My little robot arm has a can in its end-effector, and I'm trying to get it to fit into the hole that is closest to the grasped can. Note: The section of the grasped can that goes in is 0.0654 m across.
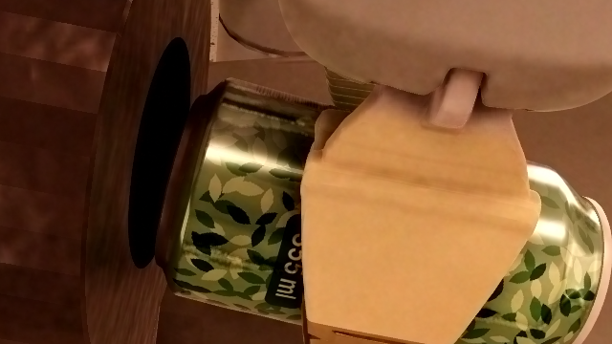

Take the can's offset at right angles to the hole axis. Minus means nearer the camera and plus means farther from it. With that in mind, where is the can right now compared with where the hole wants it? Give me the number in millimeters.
+2 mm
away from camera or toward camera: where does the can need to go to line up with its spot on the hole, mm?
toward camera, 2 mm
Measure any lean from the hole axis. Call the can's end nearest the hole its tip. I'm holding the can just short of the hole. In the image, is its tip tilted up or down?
Up
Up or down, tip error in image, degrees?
Up 4°
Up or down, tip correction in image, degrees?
Down 4°
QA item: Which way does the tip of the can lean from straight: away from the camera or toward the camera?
The tip leans 4° toward the camera.
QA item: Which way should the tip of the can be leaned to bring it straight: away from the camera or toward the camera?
The tip should be leaned 4° away from the camera.
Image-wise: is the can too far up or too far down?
Too far down
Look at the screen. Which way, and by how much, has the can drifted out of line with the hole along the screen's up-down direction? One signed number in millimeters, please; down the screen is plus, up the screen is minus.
+6 mm
